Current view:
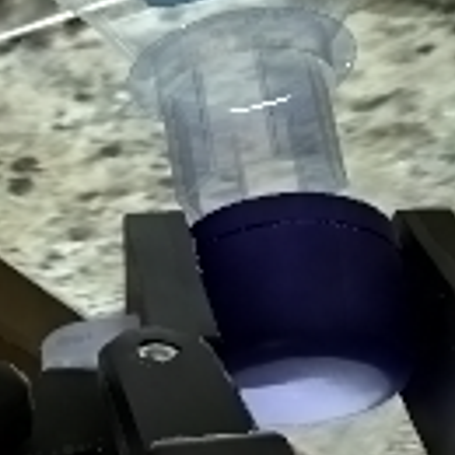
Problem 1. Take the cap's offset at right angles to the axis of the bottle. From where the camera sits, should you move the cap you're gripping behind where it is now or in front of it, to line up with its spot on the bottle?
Behind
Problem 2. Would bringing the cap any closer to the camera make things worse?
Yes
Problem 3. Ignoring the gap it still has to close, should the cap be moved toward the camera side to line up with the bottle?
No
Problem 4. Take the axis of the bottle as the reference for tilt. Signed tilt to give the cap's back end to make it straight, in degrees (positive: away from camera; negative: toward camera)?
+7°
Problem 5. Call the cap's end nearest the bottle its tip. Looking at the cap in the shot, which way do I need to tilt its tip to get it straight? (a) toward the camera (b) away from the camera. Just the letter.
a
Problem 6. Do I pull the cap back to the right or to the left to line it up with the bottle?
left
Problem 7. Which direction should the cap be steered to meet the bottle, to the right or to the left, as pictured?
It should be steered to the left.
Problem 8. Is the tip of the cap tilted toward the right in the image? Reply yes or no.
yes
